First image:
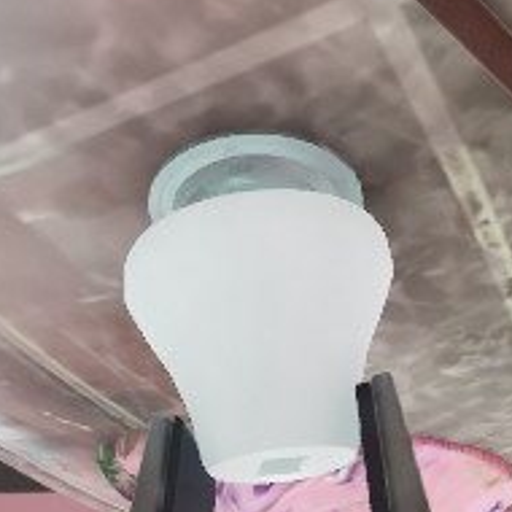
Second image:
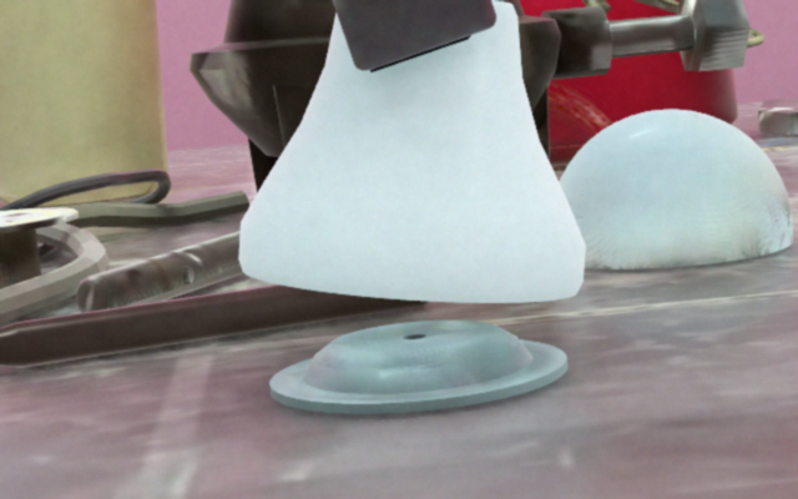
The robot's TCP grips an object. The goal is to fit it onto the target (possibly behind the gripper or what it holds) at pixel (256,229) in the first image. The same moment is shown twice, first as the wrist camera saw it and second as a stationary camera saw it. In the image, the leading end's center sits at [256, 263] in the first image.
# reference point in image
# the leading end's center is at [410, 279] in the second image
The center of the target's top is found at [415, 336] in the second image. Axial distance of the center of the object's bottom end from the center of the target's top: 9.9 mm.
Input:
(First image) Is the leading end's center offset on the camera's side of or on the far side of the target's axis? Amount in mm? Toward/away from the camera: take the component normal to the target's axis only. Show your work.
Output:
The first image: leading end at [256, 263], target at [256, 229]
The second image: leading end at [410, 279], target at [415, 336]
Let g be the gap along the axis, d the offset away from the first image's camera, and s the offset to the right in the first image
s ≈ 0.0 mm
In the first image it looks 7.6 mm out along the axis: 0.77 g + 0.64 d = 7.6
In the second image it looks 0.0 mm across the axis (right is positive): 0.91 d + 0.42 s = 0.0
Solving: g = 9.9 mm, d = 0.0 mm
Answer: 0.0 mm
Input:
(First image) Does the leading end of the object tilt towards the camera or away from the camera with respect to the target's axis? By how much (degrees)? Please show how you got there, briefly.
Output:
Leading end at [256, 263]
30 mm back along its center line: [272, 387]
If it were straight, that would be at [257, 381]
The difference has a component of 8.2 px away from the camera
At about 2.23 px/mm, that's 8.2 / 2.23 = 3.7 mm
Its back end leans asin(3.7 / 30) = 7° that way, so its leading end points towards the camera
Answer: Towards, 7 degrees
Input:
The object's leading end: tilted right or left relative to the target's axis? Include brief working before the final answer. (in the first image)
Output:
Leading end at [256, 263]
30 mm back along its center line: [272, 387]
If it were straight, that would be at [257, 381]
The difference has a component of 15.4 px right
At about 5.09 px/mm, that's 15.4 / 5.09 = 3.0 mm
Its back end leans asin(3.0 / 30) = 6° that way, so its leading end points left
Answer: Left
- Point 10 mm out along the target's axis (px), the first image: [256, 263]
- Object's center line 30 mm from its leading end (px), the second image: [421, 101]
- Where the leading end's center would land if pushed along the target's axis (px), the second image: [415, 336]
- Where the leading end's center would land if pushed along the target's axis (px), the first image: [256, 229]
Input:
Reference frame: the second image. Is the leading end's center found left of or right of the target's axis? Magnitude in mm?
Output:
0.0 mm
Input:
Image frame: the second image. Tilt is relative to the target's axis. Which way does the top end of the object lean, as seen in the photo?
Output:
Right
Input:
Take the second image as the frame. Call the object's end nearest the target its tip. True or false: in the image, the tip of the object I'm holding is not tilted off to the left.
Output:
False
